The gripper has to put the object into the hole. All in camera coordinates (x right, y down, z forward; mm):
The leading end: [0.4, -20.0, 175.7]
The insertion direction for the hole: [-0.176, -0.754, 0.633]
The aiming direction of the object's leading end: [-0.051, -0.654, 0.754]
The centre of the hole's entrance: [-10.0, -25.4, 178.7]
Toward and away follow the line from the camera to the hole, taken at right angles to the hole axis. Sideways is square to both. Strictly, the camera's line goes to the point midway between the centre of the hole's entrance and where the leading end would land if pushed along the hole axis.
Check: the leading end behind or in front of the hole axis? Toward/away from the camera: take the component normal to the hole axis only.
Behind

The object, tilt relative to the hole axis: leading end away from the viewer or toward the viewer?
Away

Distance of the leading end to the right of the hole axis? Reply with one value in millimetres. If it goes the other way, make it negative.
9

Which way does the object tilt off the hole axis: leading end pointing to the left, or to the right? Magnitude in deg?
6 degrees right
